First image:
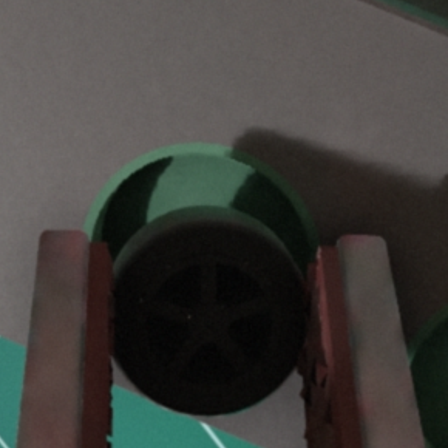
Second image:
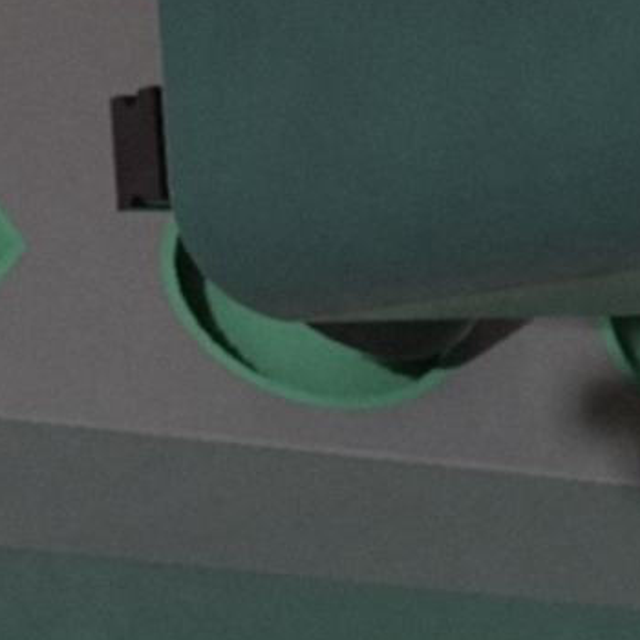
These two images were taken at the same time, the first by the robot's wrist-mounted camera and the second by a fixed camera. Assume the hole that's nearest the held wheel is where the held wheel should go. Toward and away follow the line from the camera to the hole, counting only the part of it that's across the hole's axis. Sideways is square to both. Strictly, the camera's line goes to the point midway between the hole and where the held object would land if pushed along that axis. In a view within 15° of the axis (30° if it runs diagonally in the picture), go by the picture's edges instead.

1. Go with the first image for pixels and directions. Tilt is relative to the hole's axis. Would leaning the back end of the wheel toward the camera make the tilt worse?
Yes
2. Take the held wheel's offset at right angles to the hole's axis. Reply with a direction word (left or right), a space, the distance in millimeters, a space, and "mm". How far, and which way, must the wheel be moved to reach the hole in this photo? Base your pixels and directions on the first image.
left 2.4 mm
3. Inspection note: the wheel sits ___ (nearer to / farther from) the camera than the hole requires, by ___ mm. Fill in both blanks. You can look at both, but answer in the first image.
Farther from, 2.5 mm
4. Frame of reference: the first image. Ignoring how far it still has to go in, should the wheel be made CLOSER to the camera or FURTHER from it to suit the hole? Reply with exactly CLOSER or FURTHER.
CLOSER
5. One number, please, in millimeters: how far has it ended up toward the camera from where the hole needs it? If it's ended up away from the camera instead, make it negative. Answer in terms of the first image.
-2.5 mm
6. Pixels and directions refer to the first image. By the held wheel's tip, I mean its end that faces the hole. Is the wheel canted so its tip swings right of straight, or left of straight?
Left
